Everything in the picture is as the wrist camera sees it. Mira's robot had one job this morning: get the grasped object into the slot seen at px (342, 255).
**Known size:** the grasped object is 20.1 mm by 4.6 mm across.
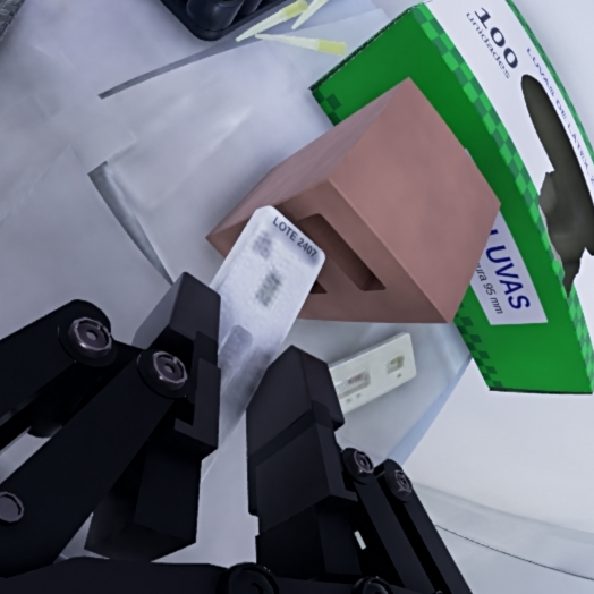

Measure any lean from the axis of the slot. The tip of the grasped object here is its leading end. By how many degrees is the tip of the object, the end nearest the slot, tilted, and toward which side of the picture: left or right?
10° to the left
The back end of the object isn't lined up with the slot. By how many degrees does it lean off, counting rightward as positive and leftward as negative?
+10°
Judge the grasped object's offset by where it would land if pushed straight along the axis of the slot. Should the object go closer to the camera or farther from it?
Farther
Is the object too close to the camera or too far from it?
Too close
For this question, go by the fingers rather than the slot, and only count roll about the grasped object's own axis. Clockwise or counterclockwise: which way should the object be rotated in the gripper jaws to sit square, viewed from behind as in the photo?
Counterclockwise
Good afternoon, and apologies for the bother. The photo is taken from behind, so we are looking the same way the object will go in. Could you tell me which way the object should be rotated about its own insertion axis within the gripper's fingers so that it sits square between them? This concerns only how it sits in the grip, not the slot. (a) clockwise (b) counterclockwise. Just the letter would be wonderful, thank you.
b
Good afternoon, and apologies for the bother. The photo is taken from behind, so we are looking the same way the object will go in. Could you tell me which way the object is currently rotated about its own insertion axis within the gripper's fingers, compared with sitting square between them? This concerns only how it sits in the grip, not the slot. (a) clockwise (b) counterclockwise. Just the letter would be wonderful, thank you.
a
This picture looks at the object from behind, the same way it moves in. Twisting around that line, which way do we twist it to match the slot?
Counterclockwise.
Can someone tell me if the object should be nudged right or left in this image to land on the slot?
It should be nudged right.
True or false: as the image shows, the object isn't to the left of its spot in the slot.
False
